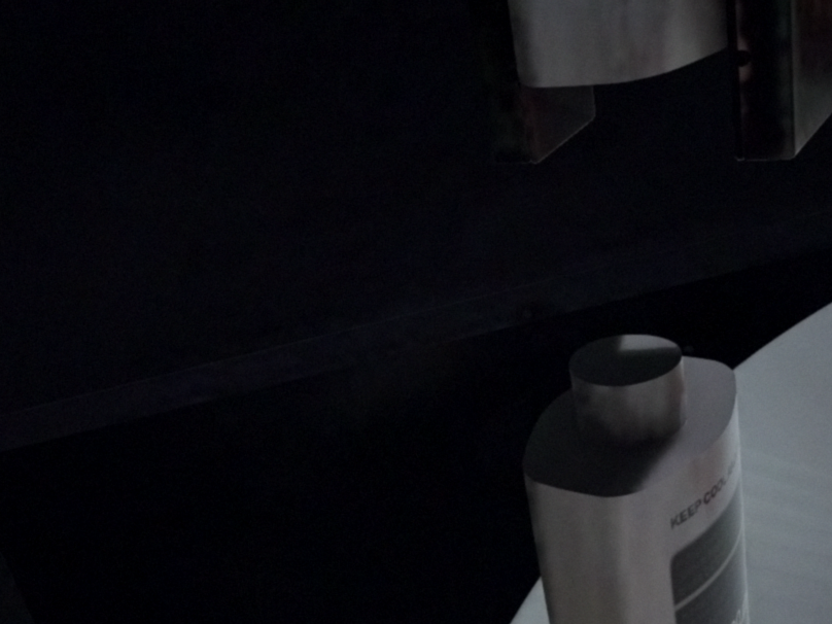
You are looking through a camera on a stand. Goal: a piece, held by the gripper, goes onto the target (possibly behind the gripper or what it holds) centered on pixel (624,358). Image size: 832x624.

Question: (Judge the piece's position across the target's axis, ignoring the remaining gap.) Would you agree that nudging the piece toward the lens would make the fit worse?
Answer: Yes
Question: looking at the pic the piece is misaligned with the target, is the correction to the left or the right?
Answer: to the left
